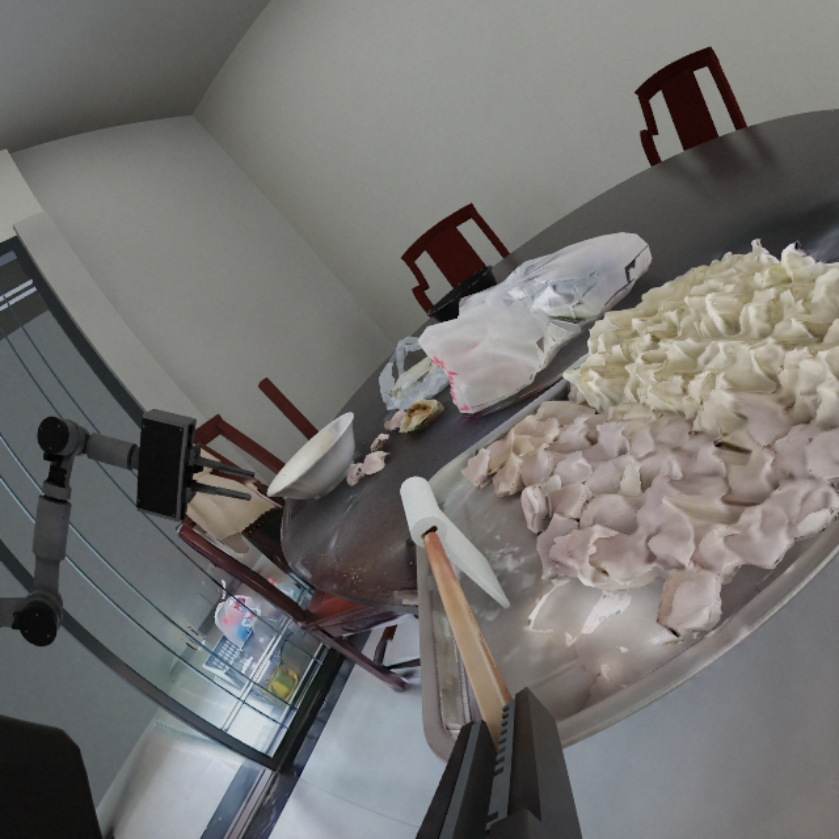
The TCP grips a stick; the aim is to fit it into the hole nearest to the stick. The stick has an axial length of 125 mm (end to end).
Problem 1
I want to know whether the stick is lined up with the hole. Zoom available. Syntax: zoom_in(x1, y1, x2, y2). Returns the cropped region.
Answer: zoom_in(340, 470, 480, 610)
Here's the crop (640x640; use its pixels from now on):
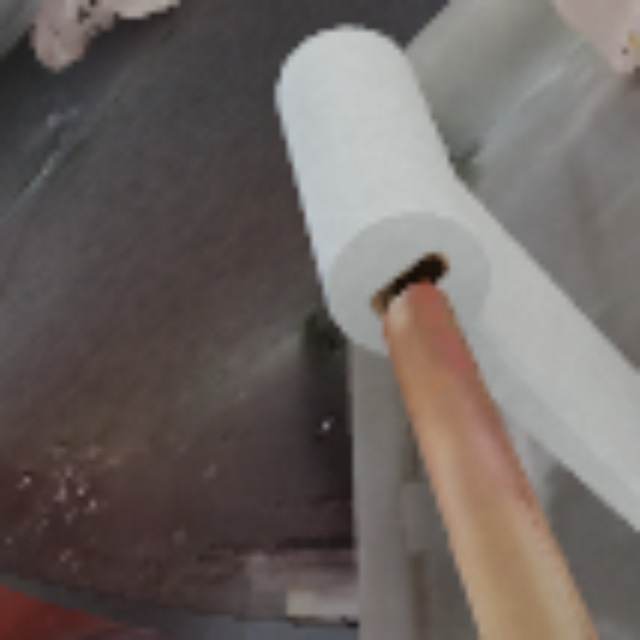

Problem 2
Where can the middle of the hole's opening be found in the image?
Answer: (409, 285)

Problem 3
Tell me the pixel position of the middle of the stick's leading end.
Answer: (409, 299)

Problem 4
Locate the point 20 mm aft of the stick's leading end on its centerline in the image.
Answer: (452, 414)

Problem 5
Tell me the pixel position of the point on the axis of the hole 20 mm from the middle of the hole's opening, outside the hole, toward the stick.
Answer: (445, 393)

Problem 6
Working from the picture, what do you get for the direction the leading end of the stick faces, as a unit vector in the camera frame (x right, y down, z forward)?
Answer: [-0.17, -0.25, 0.95]

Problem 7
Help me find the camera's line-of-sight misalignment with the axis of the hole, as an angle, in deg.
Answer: 31

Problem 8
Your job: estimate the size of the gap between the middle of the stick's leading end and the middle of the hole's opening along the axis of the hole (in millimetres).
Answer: 8.1

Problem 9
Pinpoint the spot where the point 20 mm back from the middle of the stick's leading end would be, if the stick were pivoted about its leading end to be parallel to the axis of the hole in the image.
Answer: (446, 413)

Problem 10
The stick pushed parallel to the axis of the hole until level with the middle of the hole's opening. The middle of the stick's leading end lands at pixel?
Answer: (395, 258)

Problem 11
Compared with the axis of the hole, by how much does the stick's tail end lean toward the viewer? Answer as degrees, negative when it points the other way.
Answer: -1

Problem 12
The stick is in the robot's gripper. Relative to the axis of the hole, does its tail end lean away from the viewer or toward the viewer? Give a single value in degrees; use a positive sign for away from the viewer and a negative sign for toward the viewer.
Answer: 1

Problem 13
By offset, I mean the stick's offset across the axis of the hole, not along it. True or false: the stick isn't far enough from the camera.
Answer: True

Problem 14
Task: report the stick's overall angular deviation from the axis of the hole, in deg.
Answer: 2
